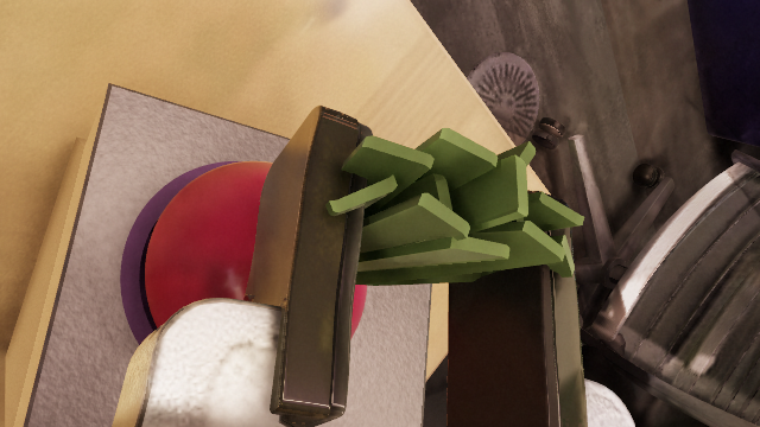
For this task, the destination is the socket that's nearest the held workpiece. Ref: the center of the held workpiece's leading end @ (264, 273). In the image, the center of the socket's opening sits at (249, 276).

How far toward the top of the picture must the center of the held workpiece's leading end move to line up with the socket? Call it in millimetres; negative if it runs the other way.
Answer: 0.6
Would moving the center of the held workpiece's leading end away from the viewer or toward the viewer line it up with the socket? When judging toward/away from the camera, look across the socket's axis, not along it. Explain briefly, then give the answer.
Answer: Leading end at (264, 273), socket at (249, 276)
Gap along the axis ≈ 17.9 mm
Pushed straight in, it lands at (237, 284)
Its miss has a component of 13.2 px toward the viewer
Scale that way ≈ 4.07 px/mm
Offset = 13.2 / 4.07 = 3.2 mm
Answer: away
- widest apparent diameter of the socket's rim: 208 px
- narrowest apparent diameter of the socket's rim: 201 px
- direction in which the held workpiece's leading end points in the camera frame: [-0.50, 0.21, 0.84]
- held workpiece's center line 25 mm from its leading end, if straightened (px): (314, 254)
